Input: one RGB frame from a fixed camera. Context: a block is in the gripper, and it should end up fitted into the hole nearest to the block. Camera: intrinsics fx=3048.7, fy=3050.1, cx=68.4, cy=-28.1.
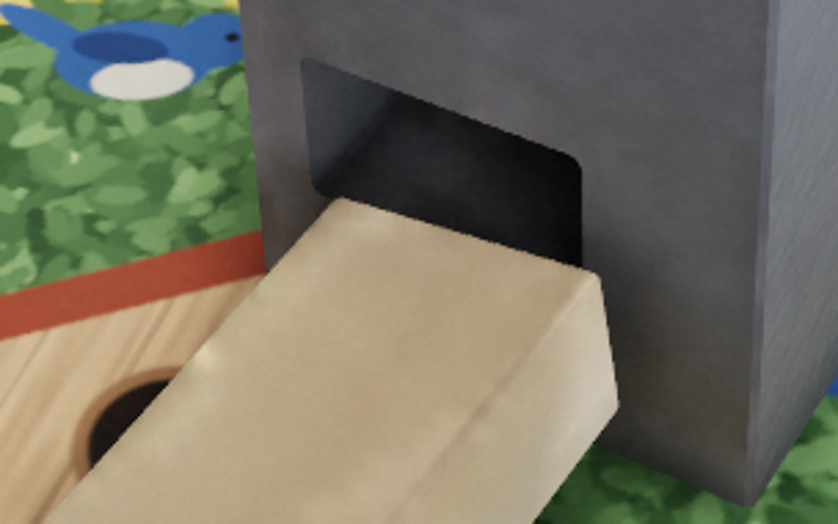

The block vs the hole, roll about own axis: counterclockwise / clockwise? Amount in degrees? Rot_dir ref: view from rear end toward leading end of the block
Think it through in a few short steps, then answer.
Across its leading end, its midline runs from (350, 258) to (613, 340)
Matched to the hole, that would run from (348, 244) to (614, 354)
So it's rolled about 8° counterclockwise
Final answer: 8° counterclockwise

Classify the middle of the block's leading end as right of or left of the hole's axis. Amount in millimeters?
8.4 mm right

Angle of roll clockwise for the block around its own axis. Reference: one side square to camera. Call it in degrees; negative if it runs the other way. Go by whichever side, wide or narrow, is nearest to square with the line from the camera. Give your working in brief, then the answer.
Across its leading end, its midline runs from (350, 258) to (613, 340)
Square to the camera, that would run from (358, 203) to (600, 394)
So it's rolled about 33° counterclockwise
Final answer: -33

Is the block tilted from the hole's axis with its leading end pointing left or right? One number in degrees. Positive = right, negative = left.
1

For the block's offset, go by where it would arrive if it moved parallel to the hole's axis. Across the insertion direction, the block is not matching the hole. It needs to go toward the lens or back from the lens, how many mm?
Toward the lens, 4.3 mm.

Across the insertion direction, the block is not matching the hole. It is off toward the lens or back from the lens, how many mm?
Back from the lens, 4.3 mm.
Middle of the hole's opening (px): (440, 176)
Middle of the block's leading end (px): (478, 298)
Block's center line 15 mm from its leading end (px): (382, 419)
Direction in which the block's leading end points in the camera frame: [0.58, -0.57, 0.58]

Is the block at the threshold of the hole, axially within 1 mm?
No
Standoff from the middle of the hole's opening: 4.3 mm
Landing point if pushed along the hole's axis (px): (504, 263)
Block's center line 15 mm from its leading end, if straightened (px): (385, 422)
